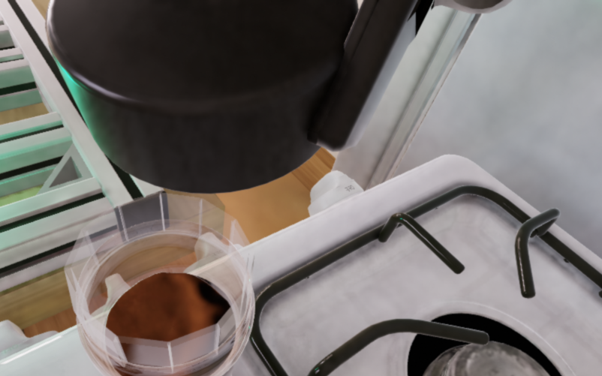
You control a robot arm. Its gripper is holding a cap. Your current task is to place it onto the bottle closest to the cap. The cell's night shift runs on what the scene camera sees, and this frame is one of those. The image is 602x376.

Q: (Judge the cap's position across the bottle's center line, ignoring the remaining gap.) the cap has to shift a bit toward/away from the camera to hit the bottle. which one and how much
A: toward, 16.9 mm

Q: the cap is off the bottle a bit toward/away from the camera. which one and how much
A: away, 16.9 mm

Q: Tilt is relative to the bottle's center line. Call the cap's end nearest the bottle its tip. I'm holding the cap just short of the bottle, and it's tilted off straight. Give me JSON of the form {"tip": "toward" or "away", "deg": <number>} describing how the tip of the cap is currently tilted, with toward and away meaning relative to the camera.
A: {"tip": "away", "deg": 8}

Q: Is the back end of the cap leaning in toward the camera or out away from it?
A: toward

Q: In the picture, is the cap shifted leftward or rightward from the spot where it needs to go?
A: It's shifted rightward.

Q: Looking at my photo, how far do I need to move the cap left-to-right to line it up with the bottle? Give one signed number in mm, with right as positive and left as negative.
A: -11.8 mm

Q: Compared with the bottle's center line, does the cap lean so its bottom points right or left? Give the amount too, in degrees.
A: 8° right

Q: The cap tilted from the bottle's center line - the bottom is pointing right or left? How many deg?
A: 8° right

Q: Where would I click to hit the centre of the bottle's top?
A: [164, 259]

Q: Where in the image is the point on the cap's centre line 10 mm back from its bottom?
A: [209, 46]

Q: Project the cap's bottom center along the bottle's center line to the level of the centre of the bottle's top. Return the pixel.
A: [210, 205]

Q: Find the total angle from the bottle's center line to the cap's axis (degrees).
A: 11
